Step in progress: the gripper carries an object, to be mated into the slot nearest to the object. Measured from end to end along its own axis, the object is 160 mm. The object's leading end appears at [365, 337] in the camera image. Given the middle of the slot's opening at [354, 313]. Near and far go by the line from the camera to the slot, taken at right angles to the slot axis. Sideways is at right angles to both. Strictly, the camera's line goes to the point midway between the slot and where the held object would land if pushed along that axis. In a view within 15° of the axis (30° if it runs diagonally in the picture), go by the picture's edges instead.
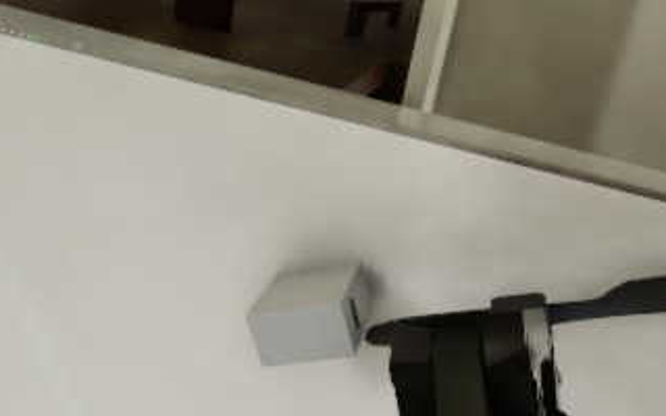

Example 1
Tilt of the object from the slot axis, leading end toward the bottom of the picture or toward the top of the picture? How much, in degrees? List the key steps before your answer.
Leading end at [365, 337]
50 mm back along its center line: [486, 321]
If it were straight, that would be at [486, 322]
The difference has a component of 1.3 px toward the top of the picture
At about 2.74 px/mm, that's 1.3 / 2.74 = 0.5 mm
Its tail end leans asin(0.5 / 50) = 1° that way, so its leading end points toward the bottom of the picture
=> 1° down
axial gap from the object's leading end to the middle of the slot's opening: 2.5 mm
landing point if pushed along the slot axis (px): [359, 337]
